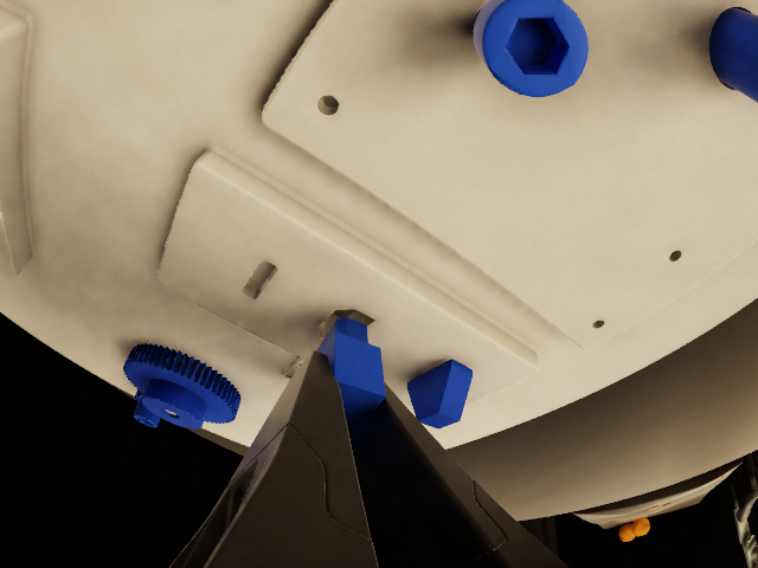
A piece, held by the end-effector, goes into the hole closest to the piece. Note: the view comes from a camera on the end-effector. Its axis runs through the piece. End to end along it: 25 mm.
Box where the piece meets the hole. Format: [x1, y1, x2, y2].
[260, 290, 400, 430]
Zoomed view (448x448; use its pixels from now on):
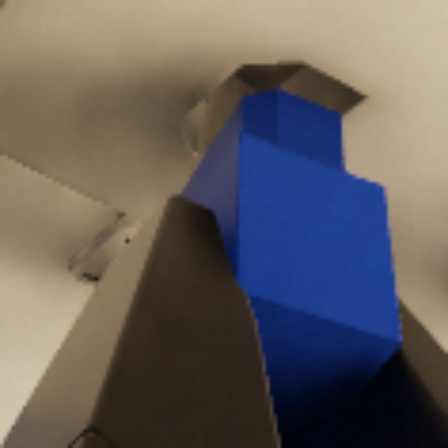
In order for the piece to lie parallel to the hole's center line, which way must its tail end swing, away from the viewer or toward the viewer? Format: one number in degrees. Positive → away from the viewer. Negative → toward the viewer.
+14
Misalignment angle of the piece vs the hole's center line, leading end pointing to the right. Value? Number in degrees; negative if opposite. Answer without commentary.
-7
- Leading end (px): (253, 162)
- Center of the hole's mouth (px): (260, 120)
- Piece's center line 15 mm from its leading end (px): (251, 293)
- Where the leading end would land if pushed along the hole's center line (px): (261, 122)
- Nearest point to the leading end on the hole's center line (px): (252, 161)
